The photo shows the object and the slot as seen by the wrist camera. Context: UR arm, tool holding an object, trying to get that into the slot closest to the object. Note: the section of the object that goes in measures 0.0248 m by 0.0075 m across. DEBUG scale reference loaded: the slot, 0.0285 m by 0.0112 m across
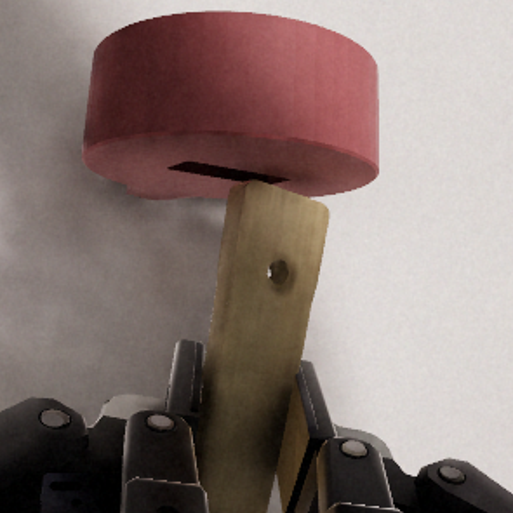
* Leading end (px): (282, 192)
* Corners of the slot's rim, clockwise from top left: (164, 168), (186, 160), (292, 179), (266, 185)
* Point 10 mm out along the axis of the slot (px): (227, 216)
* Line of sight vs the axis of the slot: 78 deg
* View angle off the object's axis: 76 deg
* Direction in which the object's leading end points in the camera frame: [0.15, -0.95, 0.27]
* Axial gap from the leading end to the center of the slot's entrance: 0.34 cm
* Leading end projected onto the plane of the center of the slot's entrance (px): (282, 178)
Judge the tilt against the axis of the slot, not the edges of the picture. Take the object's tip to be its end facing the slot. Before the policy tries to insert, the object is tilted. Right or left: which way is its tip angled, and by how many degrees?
Right, 7 degrees
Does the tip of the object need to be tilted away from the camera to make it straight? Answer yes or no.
no
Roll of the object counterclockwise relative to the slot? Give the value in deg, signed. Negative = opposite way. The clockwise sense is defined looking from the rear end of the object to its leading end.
0
